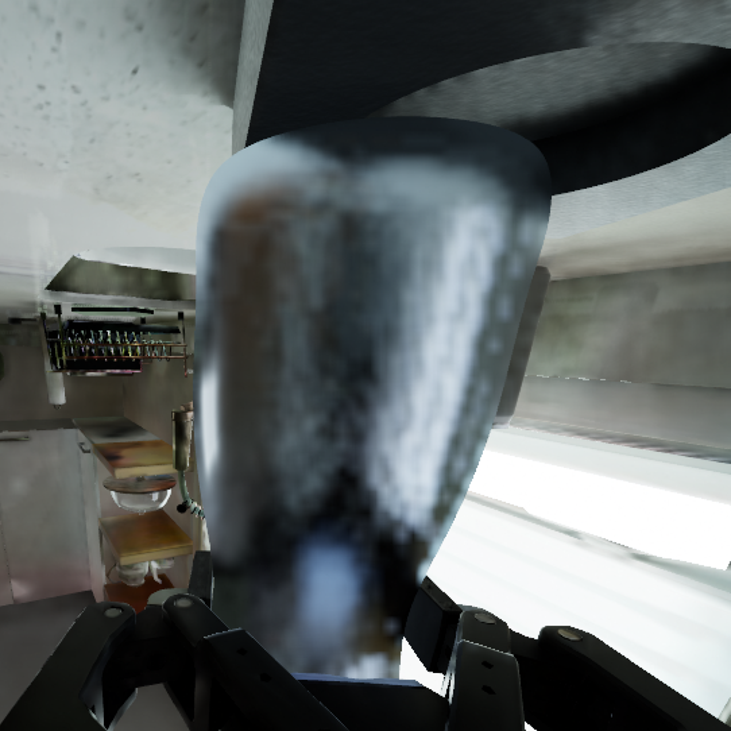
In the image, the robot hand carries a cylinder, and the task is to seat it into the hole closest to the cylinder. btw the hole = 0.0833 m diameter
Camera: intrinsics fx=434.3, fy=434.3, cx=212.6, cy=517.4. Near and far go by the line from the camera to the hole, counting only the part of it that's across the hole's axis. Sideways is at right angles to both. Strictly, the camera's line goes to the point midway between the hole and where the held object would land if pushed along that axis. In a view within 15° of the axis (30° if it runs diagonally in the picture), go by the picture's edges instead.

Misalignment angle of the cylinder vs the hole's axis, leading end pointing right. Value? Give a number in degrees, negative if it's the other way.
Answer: 1
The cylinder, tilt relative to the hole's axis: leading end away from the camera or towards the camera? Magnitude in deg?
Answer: Towards, 1 degree
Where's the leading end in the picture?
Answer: (363, 180)
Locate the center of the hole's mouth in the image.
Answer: (503, 155)
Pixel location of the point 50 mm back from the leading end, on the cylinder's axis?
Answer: (334, 389)
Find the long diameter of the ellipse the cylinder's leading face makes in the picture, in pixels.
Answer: 335 px
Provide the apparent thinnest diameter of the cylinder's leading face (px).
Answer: 106 px
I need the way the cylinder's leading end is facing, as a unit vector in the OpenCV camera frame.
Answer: [0.03, -0.92, -0.39]
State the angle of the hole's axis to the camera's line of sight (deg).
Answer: 73 degrees
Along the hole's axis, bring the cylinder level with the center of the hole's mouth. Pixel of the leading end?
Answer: (366, 155)
